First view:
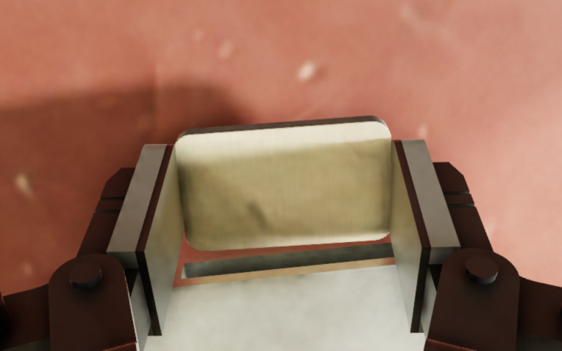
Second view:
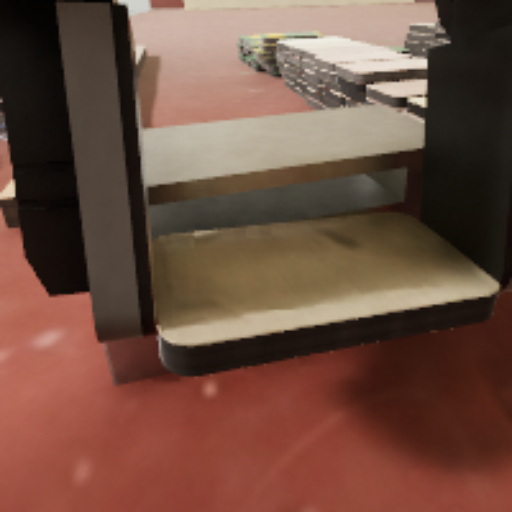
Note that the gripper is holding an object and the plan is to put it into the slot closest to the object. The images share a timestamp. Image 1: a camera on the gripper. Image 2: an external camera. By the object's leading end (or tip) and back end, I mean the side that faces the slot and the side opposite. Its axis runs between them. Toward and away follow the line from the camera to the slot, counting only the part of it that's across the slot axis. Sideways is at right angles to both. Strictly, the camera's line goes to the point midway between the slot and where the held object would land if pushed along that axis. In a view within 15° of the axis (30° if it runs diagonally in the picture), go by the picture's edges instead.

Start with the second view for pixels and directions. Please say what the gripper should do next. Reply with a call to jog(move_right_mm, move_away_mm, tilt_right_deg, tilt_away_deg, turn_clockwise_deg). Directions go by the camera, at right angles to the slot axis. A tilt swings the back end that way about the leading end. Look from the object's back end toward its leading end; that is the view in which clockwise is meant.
jog(2.6, -3.9, 0, 0, -4)
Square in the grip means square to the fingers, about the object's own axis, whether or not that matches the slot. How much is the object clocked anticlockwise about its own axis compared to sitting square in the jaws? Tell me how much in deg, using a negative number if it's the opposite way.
0
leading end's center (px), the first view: (289, 241)
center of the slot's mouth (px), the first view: (291, 259)
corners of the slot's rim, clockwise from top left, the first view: (183, 263), (395, 241), (402, 256), (180, 278)
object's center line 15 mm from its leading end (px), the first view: (284, 182)
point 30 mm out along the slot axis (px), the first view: (280, 135)
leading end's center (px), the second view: (285, 234)
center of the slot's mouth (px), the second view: (281, 204)
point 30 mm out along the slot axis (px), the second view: (356, 298)
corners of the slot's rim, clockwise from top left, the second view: (132, 208), (407, 167), (404, 201), (140, 246)
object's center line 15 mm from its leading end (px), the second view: (316, 277)
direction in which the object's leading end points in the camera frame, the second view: [-0.31, -0.43, 0.85]
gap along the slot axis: 2.4 mm
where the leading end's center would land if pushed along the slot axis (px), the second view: (281, 228)
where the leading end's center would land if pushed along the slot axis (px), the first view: (290, 250)
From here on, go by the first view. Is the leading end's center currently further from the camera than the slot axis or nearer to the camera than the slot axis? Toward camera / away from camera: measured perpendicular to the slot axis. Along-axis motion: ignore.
further
